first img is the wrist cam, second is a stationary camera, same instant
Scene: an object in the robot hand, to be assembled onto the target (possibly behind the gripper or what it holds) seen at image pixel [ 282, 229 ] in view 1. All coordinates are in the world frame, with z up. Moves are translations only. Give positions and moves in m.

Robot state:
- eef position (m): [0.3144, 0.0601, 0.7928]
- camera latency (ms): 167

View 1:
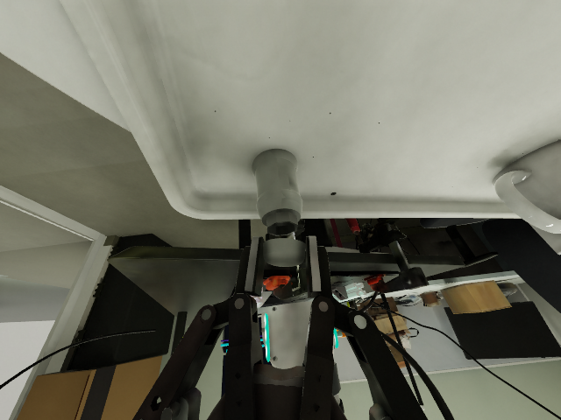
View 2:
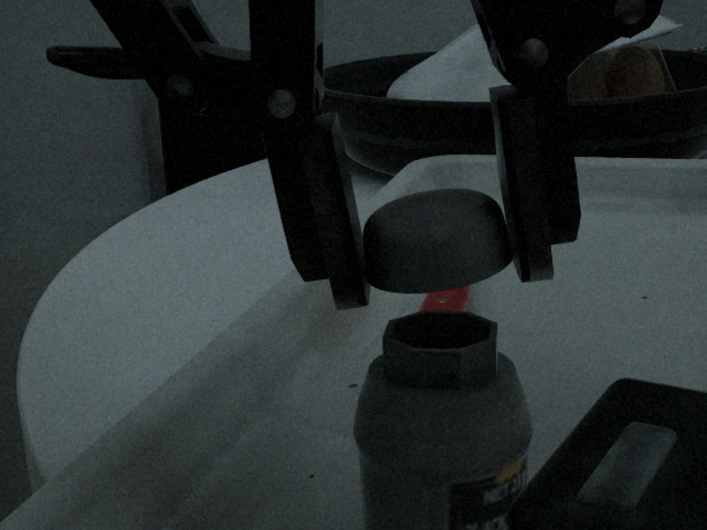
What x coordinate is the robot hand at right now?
0.3144
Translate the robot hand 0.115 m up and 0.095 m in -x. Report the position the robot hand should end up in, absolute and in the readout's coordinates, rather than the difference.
[0.2194, 0.0601, 0.9078]
